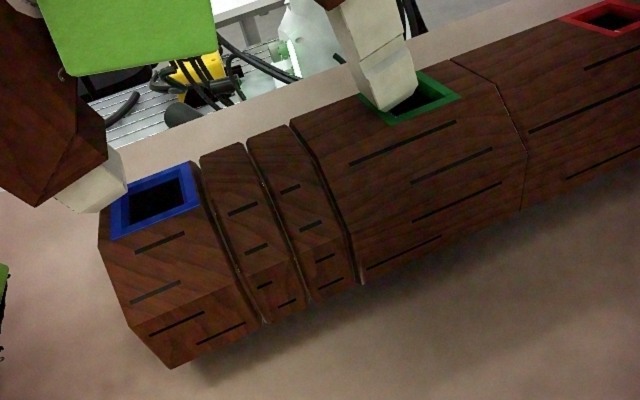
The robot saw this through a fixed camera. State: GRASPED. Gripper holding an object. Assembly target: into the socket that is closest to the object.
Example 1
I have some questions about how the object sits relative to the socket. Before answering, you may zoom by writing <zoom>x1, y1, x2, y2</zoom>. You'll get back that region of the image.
<zoom>240, 0, 450, 210</zoom>
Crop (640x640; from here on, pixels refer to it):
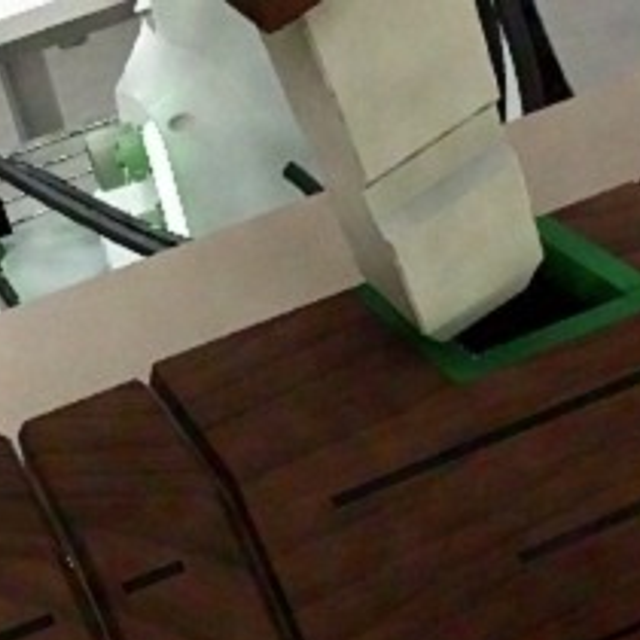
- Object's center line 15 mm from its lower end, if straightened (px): (443, 127)
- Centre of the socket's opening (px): (504, 291)
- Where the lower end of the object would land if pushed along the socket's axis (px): (460, 309)
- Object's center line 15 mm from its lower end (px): (410, 155)
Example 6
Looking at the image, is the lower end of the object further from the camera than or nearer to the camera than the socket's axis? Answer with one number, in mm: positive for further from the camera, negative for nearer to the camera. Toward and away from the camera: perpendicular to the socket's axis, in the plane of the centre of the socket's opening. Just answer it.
-2.3
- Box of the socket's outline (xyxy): [398, 237, 618, 351]
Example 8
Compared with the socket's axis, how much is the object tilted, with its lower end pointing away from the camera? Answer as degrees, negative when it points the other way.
+12
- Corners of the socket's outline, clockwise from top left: (398, 288), (532, 237), (618, 294), (473, 351)
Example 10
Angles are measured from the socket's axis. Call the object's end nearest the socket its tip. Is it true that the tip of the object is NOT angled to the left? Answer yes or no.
yes
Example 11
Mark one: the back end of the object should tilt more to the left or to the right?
right
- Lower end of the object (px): (459, 294)
